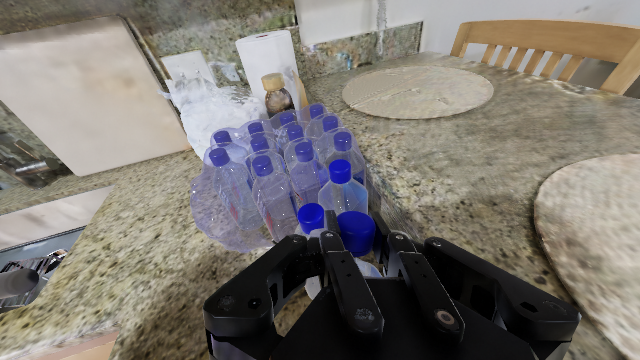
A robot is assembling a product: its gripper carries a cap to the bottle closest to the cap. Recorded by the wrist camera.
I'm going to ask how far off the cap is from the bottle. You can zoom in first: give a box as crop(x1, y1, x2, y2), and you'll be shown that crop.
crop(300, 220, 410, 330)
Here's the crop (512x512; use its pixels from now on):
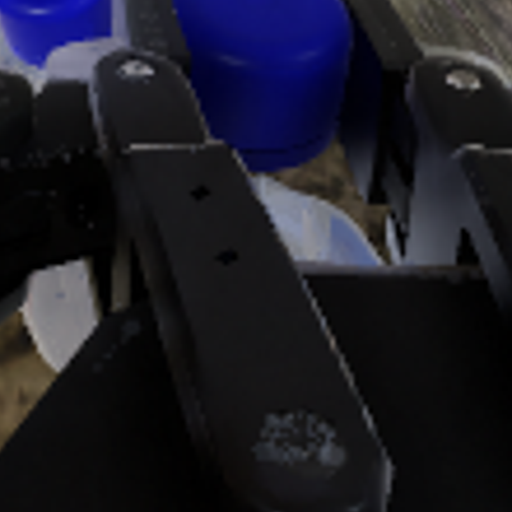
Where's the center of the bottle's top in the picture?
(256, 239)
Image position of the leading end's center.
(244, 105)
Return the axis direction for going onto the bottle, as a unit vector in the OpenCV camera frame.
[0.14, 0.74, 0.66]
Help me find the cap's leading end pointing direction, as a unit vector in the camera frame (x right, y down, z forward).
[-0.03, 0.91, 0.41]
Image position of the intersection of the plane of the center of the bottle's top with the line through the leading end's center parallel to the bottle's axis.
(250, 191)
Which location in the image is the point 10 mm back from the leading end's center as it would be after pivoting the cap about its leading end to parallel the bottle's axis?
(242, 70)
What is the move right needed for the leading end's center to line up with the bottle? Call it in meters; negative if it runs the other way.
0.0005
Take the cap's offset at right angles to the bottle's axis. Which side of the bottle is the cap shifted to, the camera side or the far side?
The far side, 8.7 mm.
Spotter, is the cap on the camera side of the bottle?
No
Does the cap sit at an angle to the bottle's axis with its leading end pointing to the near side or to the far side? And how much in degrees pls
18° to the near side
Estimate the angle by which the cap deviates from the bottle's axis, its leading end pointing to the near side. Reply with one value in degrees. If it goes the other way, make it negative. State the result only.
18
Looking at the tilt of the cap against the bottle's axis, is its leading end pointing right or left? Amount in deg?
8° left
